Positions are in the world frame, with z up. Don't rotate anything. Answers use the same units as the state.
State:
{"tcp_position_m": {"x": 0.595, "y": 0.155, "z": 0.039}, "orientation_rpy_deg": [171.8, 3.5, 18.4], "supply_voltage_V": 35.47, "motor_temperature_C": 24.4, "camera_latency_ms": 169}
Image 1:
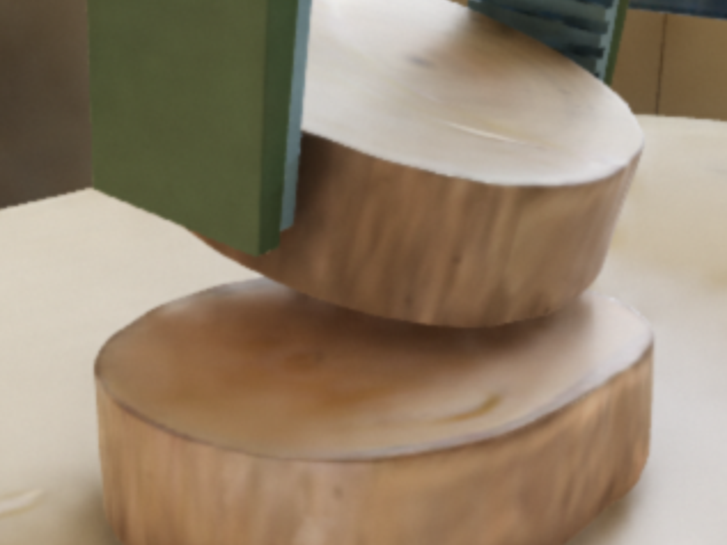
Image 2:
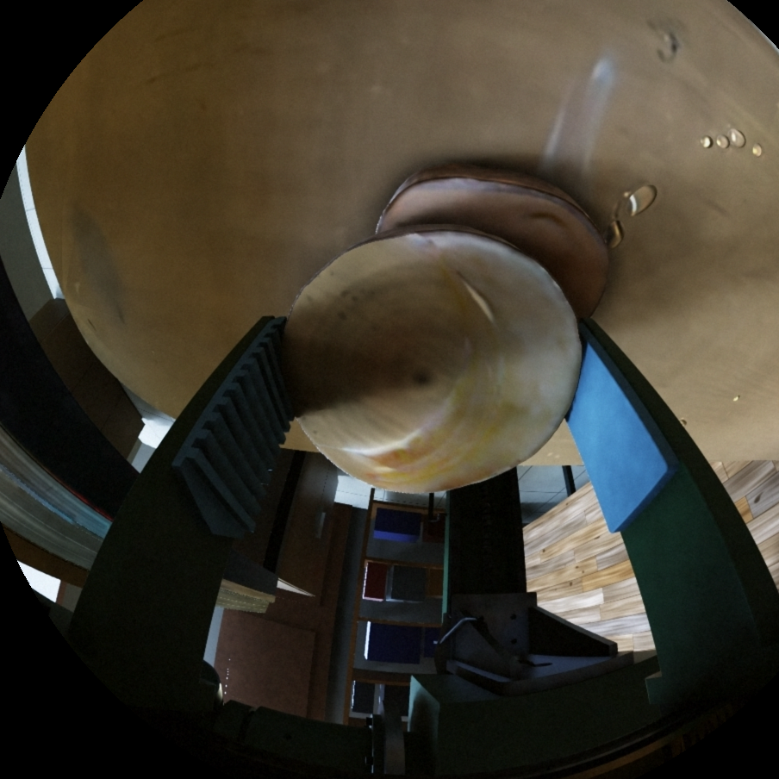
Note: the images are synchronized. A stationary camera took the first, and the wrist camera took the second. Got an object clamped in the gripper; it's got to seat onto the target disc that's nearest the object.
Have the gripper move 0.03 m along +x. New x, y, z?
{"x": 0.625, "y": 0.155, "z": 0.039}
